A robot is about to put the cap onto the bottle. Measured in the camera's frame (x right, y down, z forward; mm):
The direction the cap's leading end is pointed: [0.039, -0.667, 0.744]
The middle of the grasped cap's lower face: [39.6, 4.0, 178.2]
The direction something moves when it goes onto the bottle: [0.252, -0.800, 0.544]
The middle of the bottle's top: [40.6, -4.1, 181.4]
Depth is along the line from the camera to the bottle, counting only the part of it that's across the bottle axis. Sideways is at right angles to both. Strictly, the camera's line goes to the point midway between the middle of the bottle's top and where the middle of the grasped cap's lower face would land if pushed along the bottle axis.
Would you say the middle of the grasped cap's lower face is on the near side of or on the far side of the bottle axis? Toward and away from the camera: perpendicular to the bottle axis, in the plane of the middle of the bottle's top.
far side
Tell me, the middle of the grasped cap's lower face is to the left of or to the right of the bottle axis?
right
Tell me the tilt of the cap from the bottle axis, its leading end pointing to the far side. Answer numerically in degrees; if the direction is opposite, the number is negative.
13
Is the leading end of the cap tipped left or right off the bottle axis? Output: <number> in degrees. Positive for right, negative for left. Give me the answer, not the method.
-13
